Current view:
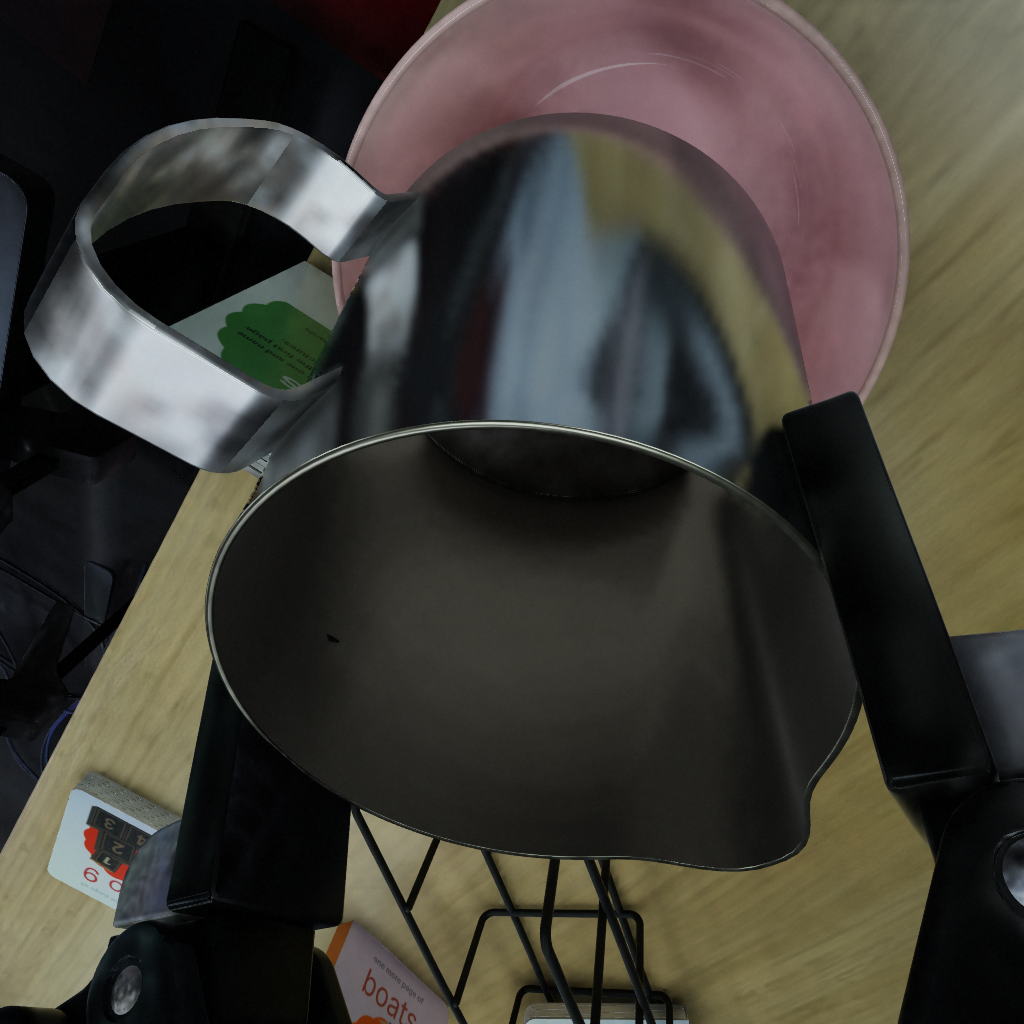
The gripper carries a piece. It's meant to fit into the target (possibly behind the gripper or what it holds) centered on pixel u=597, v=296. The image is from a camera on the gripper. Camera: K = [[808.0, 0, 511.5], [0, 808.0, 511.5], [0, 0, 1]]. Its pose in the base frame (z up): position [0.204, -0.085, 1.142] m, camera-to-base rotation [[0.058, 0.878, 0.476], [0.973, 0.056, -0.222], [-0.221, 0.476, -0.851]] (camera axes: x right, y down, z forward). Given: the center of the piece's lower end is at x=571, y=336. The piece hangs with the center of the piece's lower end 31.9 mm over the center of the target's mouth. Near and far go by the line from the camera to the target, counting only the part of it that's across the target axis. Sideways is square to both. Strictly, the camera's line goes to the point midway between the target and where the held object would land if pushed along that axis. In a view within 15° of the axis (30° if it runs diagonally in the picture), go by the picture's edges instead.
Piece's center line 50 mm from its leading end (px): x=549, y=501
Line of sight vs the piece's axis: 27°
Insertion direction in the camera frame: [0.22, -0.48, 0.85]
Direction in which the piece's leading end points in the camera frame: [0.12, -0.63, 0.77]
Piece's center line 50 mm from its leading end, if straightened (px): x=512, y=445
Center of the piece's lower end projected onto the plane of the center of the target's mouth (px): x=594, y=294
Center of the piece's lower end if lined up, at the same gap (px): x=575, y=339
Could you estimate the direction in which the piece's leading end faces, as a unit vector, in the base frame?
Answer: [-0.17, -0.09, -0.98]
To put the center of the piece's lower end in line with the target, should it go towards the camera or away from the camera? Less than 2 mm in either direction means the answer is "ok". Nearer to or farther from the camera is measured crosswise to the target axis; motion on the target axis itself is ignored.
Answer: ok
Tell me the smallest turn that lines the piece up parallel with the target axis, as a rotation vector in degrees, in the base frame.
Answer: [5, -10, 0]
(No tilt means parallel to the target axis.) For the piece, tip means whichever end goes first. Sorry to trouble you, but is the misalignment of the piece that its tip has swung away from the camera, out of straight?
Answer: No
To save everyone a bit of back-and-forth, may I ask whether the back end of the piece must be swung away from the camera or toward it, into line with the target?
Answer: Toward
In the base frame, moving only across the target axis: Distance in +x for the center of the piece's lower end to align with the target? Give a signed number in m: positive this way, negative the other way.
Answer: 0.0005
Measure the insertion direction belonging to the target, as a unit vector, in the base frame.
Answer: [0.00, 0.00, -1.00]
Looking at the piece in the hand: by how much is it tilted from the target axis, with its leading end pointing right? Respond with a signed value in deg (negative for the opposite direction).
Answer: -9
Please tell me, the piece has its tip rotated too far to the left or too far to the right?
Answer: Too far to the left.
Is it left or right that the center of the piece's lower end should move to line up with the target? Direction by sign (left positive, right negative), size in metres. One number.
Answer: -0.0008
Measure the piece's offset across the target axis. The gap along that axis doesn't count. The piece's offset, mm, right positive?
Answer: -0.8 mm
